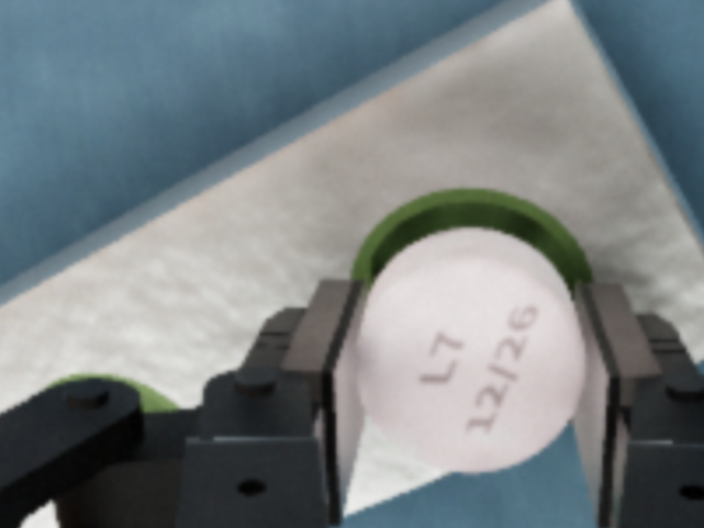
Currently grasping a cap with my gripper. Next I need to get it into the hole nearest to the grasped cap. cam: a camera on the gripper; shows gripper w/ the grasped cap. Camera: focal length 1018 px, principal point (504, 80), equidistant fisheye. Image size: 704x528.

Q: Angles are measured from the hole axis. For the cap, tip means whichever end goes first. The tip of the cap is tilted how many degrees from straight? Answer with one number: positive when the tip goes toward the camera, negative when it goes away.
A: -13°
